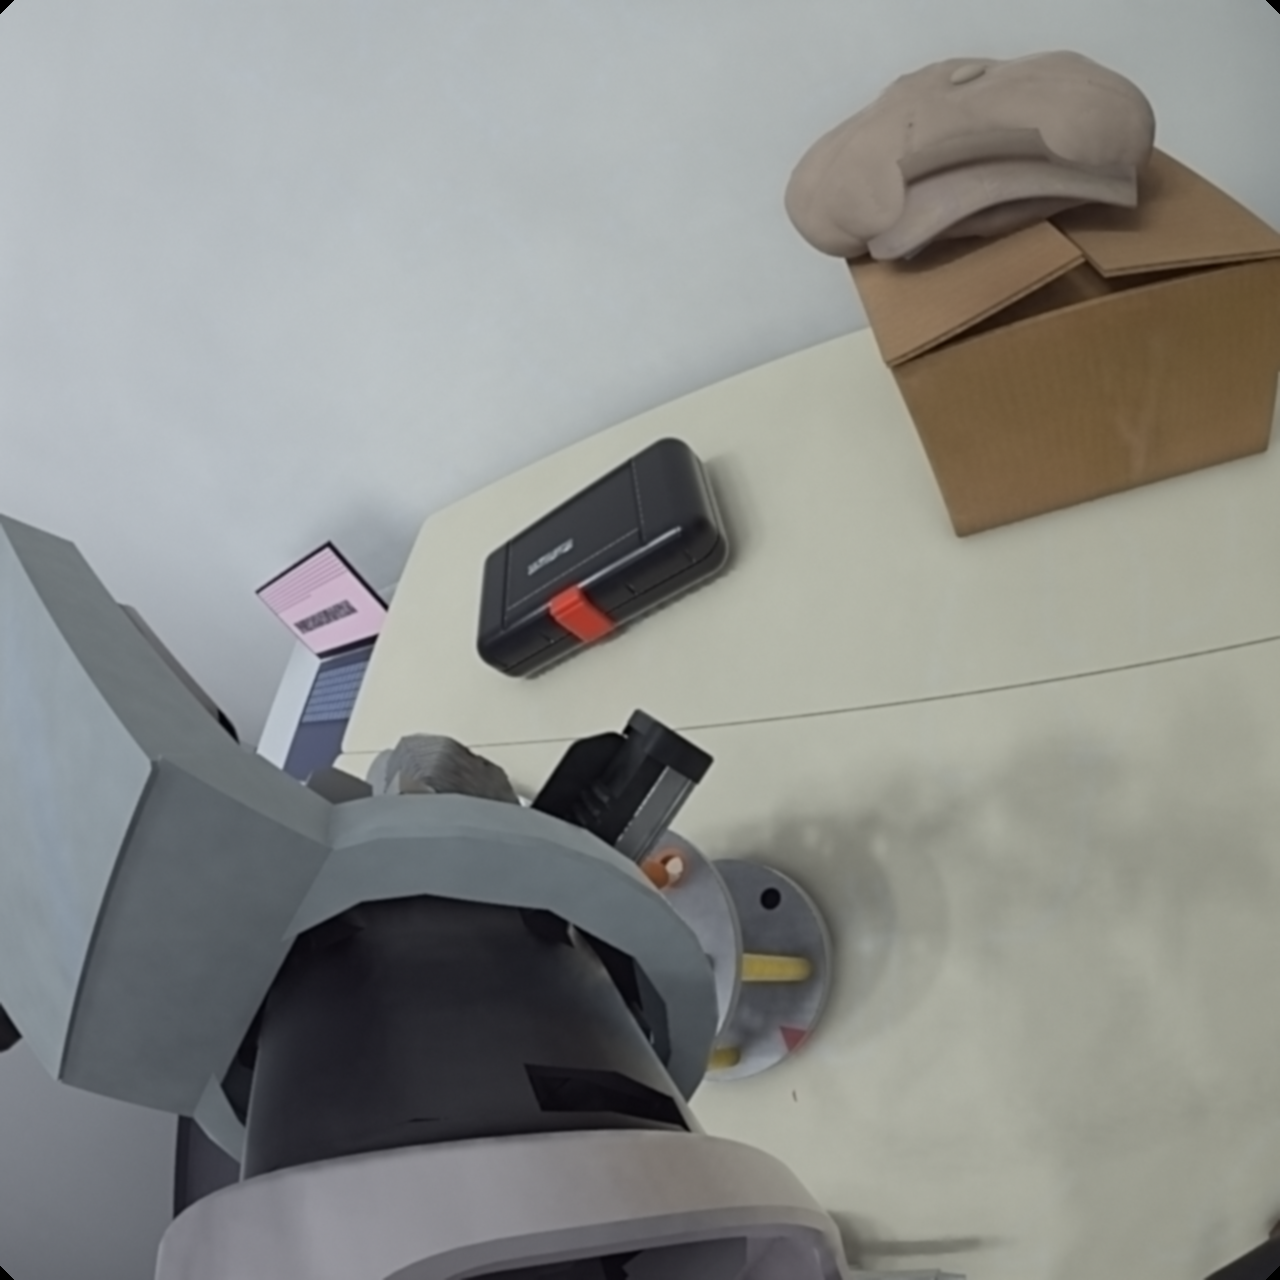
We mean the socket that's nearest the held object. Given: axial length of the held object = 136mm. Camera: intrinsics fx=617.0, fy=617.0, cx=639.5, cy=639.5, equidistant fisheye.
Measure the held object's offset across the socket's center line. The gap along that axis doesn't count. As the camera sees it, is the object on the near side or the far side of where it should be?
the near side

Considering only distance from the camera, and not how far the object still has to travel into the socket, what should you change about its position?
Move it farther from the camera

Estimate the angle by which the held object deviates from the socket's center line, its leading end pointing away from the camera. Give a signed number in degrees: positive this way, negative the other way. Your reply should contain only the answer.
1

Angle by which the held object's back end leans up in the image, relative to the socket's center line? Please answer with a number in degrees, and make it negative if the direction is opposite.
0
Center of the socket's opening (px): (669, 868)
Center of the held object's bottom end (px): (660, 878)
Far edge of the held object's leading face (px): (651, 875)
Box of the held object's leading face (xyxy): [651, 867, 671, 889]

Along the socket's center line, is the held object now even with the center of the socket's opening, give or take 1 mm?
No
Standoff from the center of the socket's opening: 6.2 mm
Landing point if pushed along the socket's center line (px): (669, 880)
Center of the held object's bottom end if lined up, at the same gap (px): (661, 866)
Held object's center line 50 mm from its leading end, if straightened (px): (582, 854)
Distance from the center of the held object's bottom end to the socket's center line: 5.2 mm
